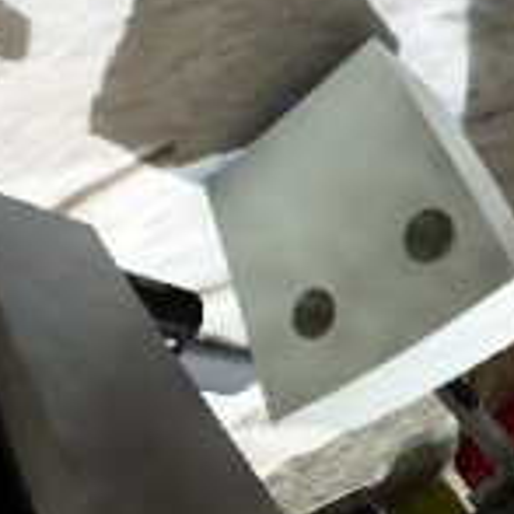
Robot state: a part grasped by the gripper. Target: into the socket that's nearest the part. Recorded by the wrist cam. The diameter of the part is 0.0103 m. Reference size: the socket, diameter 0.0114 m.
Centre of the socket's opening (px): (313, 313)
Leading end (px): (187, 317)
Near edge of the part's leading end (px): (205, 323)
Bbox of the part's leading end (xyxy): [168, 291, 207, 344]
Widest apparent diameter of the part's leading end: 54 px
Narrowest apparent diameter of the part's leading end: 37 px
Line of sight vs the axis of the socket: 37°
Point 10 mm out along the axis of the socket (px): (285, 305)
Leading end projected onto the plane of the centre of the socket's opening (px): (288, 341)
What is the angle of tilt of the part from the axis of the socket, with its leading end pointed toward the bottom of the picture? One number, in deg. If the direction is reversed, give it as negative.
1
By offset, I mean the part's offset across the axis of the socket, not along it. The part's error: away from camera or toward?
Away from the camera.
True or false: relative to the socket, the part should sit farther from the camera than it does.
False
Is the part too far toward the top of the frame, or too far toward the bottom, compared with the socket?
Too far toward the bottom
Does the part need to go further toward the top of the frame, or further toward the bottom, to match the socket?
Further toward the top
